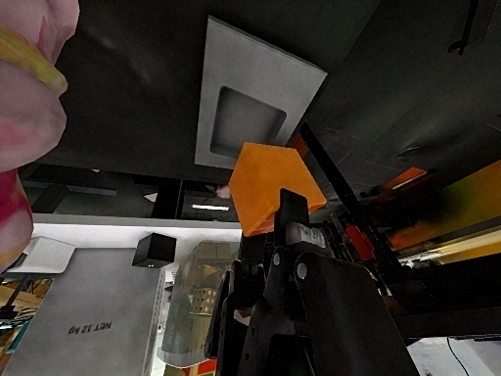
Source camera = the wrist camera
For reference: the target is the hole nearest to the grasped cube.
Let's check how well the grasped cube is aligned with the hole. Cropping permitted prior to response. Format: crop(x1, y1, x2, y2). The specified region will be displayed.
crop(170, 40, 390, 260)
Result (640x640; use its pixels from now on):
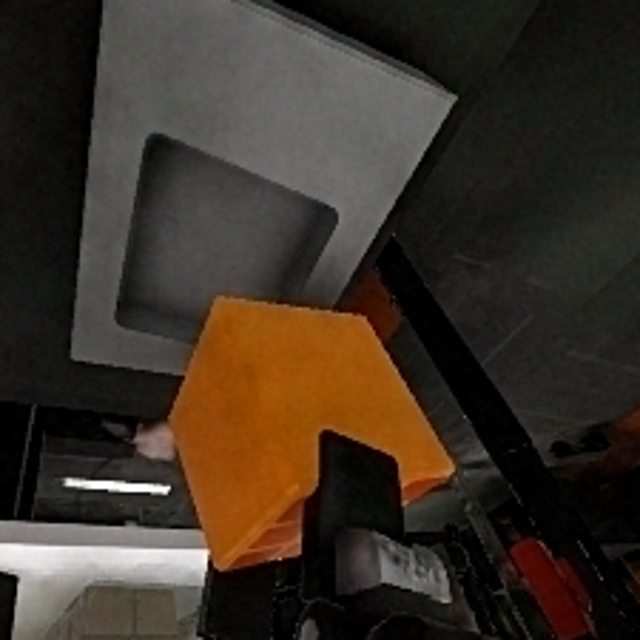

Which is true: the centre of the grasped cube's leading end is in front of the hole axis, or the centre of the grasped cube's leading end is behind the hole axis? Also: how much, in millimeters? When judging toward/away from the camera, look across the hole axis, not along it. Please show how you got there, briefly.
Leading end at [260, 367], hole at [220, 272]
Gap along the axis ≈ 15.1 mm
Pushed straight in, it lands at [253, 337]
Its miss has a component of 71.3 px away from the viewer
Scale that way ≈ 2.5 px/mm
Offset = 71.3 / 2.5 = 28.5 mm
Final answer: 28.5 mm behind

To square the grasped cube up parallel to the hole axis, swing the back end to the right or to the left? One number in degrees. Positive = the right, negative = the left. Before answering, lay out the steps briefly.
Leading end at [260, 367]
30 mm back along its center line: [293, 443]
If it were straight, that would be at [279, 438]
The difference has a component of 13.2 px to the right
At about 3.39 px/mm, that's 13.2 / 3.39 = 3.9 mm
Its back end leans asin(3.9 / 30) = 7° that way, so its leading end points to the left
Final answer: -7

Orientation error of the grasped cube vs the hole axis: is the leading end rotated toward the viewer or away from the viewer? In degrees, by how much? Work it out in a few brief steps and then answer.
If it were straight, the grasped cube would be seen about 45° from end-on
It's seen about 56° from end-on
Its back end leans 56 - 45 = 11° away from the viewer, so its leading end points toward the viewer
Final answer: 11 degrees toward

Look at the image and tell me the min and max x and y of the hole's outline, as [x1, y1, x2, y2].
[111, 131, 350, 360]

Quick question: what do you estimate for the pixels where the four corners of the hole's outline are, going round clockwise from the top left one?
[146, 131], [350, 198], [266, 360], [111, 334]

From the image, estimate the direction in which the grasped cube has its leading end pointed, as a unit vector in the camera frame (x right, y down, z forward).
[-0.30, -0.83, 0.46]
